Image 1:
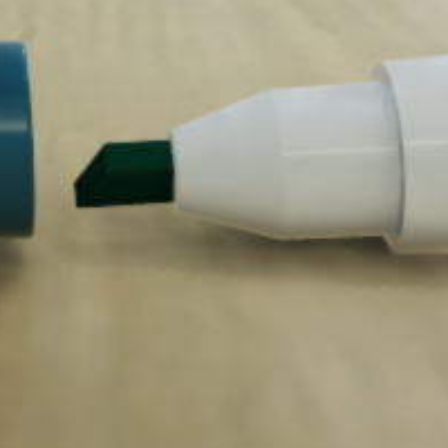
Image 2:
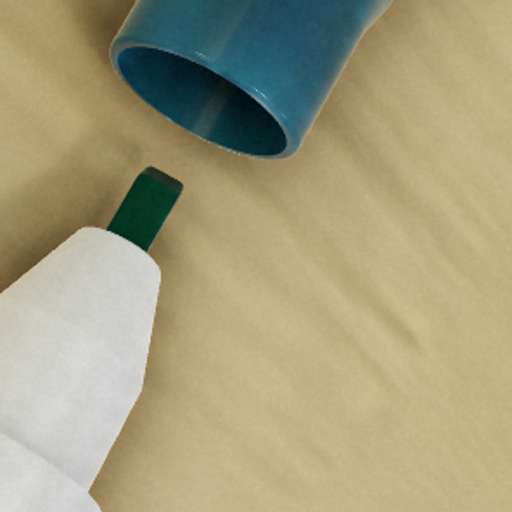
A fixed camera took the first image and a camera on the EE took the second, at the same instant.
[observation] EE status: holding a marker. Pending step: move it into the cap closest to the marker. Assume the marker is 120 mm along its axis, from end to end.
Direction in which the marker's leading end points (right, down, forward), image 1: [-0.96, 0.08, -0.26]
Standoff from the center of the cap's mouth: 3.4 mm
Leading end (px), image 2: (170, 167)
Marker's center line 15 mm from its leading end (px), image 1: (266, 172)

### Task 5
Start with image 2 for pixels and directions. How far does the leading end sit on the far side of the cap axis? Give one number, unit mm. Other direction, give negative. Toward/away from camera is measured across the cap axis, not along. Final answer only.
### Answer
+5.6

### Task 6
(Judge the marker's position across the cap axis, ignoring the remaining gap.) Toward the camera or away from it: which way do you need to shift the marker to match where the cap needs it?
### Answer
Toward
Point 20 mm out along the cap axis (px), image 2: (57, 352)
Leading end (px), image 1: (74, 184)
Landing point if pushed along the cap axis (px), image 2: (193, 127)
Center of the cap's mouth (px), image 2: (201, 102)
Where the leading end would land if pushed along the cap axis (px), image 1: (28, 185)
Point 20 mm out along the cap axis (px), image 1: (295, 137)
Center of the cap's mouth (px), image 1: (29, 140)

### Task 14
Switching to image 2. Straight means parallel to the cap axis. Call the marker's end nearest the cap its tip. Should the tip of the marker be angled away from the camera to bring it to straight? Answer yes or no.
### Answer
no
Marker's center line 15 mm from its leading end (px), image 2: (67, 344)
